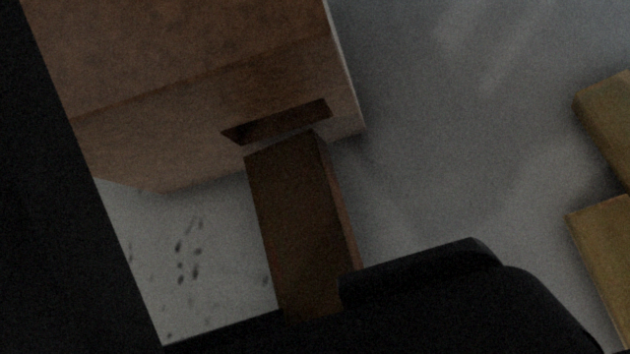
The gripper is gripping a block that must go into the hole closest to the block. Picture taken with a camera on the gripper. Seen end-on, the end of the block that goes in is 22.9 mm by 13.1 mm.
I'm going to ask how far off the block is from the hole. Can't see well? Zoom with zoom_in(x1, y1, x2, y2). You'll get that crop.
zoom_in(120, 10, 450, 340)
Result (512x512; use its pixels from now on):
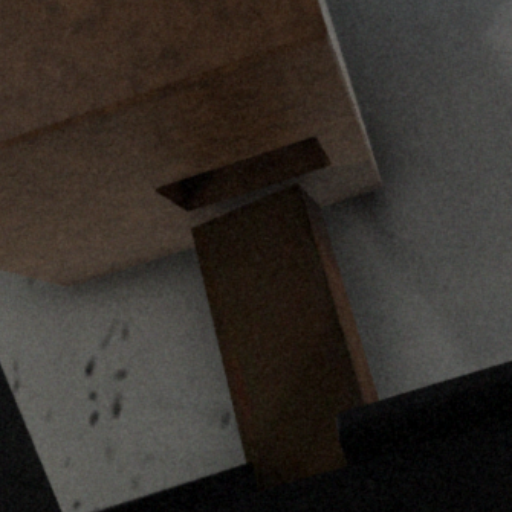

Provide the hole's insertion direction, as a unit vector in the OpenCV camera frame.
[-0.27, -0.94, 0.19]

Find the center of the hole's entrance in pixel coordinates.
(246, 176)

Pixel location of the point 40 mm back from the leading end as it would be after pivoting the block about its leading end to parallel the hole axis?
(313, 421)

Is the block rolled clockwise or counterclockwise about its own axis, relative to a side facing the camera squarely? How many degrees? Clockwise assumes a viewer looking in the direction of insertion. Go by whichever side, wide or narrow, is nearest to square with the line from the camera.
counterclockwise, 16°

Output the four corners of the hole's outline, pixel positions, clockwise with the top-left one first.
(152, 189), (316, 135), (332, 165), (186, 211)

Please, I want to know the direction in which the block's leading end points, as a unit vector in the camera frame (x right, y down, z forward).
[-0.26, -0.88, 0.39]

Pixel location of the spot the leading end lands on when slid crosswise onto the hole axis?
(252, 196)

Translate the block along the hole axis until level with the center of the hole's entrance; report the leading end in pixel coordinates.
(251, 197)

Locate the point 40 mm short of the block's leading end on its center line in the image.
(312, 416)

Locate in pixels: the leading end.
(256, 216)

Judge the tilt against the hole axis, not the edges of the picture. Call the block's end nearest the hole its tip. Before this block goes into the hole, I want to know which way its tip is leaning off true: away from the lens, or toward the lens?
Away from the lens

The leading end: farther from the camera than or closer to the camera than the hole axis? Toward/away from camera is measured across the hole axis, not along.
farther

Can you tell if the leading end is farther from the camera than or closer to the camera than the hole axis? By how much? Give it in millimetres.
farther, 14.1 mm

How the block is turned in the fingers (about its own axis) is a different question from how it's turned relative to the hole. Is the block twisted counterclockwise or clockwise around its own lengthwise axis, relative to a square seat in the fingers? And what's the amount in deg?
counterclockwise, 8°

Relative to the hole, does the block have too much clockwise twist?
No.
